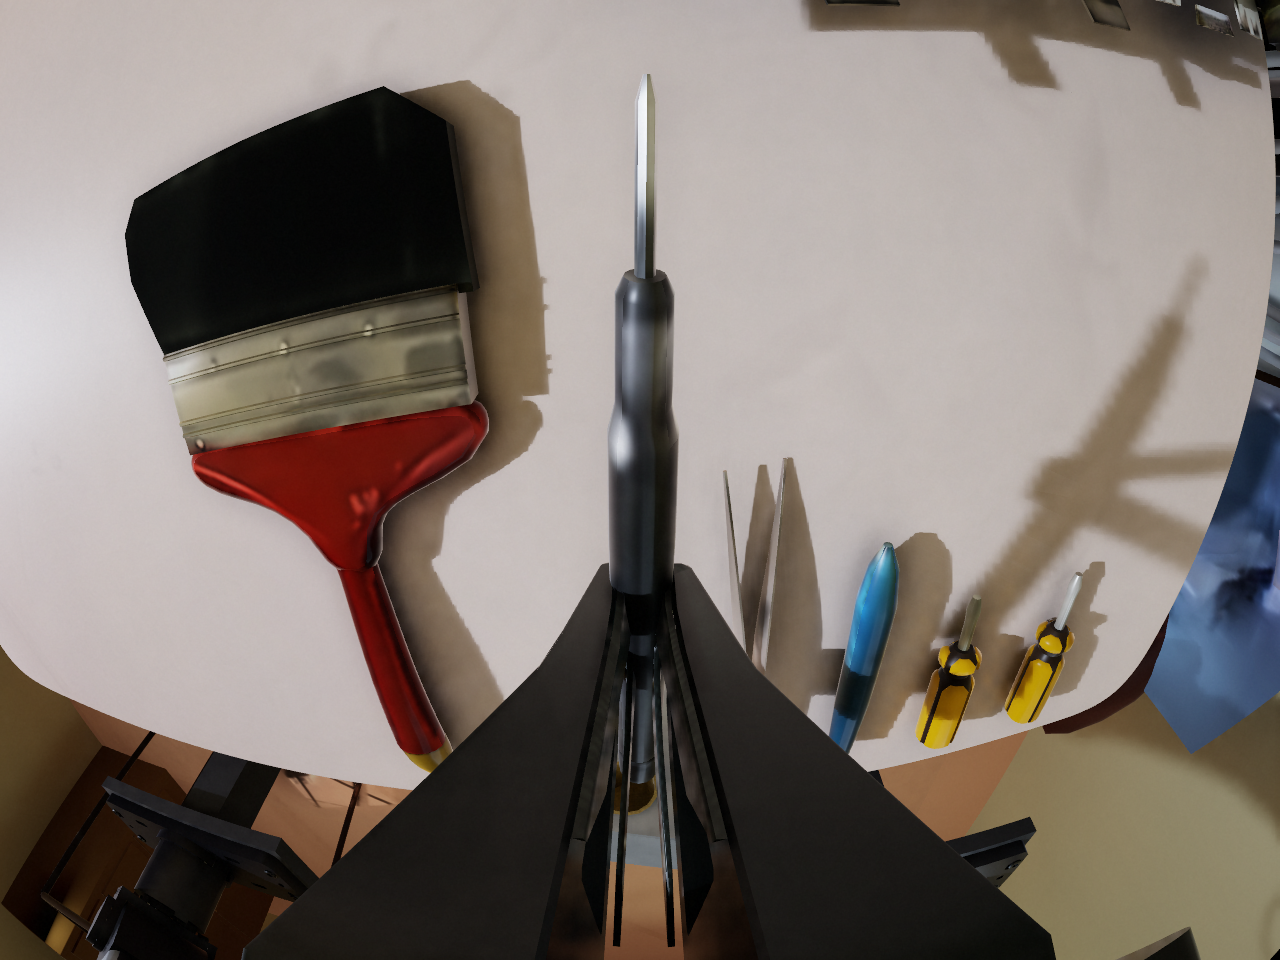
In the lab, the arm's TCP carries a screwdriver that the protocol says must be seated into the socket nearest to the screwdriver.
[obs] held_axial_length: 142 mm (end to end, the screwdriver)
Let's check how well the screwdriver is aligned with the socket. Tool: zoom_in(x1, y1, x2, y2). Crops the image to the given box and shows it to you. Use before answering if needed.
zoom_in(560, 650, 790, 880)
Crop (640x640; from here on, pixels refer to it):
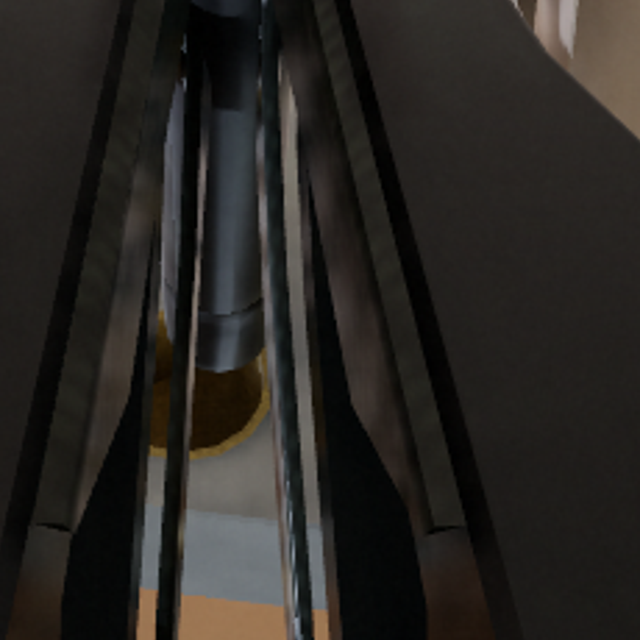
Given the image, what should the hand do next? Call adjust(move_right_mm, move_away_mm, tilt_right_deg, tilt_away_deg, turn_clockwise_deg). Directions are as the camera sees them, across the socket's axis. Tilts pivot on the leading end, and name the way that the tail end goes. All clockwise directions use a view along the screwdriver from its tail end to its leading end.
adjust(-3.7, -2.1, -2, 13, 0)
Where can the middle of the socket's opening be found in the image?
(185,381)
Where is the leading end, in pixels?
(219,321)
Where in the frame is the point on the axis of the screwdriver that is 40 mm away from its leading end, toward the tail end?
(221,99)
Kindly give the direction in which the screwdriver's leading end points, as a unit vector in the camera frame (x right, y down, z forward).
[-0.01, 0.79, 0.61]
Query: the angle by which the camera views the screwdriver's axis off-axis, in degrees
24°
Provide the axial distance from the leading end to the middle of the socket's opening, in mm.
6.4 mm
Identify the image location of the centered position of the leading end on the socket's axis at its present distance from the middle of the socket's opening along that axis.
(180,343)
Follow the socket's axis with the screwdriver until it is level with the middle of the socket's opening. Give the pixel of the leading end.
(222,359)
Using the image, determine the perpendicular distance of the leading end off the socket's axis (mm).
4.3 mm
